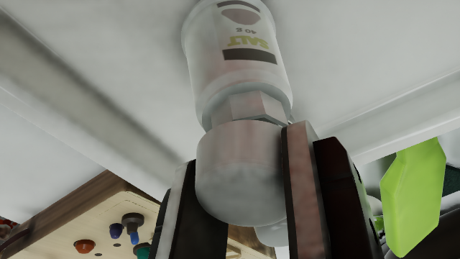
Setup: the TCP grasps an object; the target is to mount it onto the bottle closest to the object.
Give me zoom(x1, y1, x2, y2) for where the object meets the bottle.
zoom(140, 40, 340, 240)
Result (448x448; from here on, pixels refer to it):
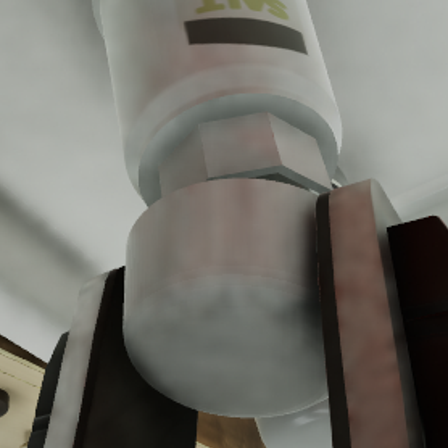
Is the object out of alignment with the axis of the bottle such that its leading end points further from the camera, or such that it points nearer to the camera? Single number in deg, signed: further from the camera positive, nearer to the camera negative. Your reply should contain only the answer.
4
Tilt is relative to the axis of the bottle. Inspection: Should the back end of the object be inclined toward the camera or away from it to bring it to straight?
The back end should be inclined 4° away from the camera.
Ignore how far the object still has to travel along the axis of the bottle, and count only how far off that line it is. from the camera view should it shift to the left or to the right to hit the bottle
to the right
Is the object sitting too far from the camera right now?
No
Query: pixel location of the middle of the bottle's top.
[251, 228]
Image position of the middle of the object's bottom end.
[244, 265]
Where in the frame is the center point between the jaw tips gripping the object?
[251, 271]
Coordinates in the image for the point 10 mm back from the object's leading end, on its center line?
[242, 327]
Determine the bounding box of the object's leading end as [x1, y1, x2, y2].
[125, 178, 367, 333]
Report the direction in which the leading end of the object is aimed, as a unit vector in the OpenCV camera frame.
[0.08, -0.71, 0.70]
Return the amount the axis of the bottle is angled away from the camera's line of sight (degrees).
51
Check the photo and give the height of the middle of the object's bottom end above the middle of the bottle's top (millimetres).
9.8
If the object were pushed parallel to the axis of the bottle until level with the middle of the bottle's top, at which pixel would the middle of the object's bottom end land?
[233, 211]
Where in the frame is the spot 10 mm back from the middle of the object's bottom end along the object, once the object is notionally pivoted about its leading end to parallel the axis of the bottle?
[258, 328]
